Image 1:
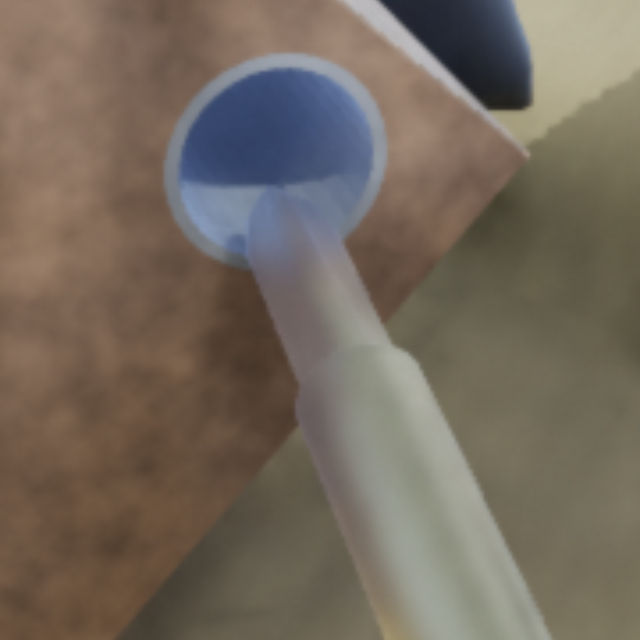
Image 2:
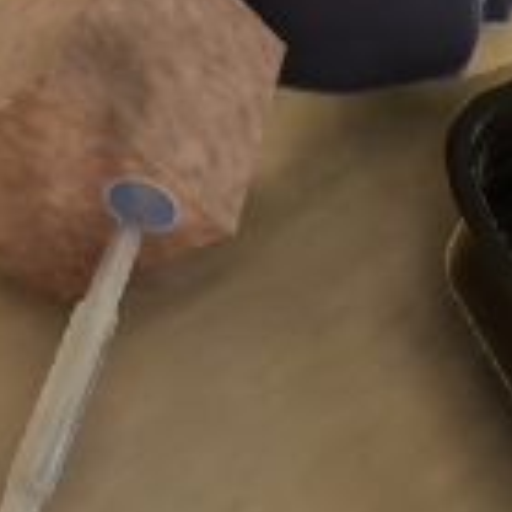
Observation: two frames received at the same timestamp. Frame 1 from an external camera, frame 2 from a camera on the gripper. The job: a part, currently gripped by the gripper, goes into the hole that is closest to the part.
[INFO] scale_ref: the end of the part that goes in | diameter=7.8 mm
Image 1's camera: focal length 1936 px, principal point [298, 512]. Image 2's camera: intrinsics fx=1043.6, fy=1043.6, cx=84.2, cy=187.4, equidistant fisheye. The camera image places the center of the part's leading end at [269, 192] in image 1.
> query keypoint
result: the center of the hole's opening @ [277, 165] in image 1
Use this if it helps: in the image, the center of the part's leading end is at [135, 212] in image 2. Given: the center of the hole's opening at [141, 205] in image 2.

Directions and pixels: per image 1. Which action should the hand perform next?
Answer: Tilt the part's tail end 2° right and 9° up in the image, pivoting on its leading end. Then guide it straight in.
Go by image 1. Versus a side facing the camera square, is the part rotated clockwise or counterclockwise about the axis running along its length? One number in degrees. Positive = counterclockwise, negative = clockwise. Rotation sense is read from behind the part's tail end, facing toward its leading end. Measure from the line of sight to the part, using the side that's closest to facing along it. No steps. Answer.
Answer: 35
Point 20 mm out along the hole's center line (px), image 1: [374, 300]
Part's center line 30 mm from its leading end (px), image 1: [400, 487]
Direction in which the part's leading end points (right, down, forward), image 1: [-0.25, -0.66, 0.71]
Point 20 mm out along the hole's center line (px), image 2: [110, 288]
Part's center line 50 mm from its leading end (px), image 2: [43, 453]
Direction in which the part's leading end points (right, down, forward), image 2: [0.34, -0.81, 0.48]
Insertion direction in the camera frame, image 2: [0.30, -0.73, 0.61]
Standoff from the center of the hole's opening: 0.7 mm
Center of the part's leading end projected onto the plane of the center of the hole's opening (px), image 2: [136, 209]
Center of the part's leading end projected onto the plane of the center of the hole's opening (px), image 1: [266, 188]
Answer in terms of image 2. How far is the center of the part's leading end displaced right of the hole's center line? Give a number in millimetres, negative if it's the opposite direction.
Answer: -0.5
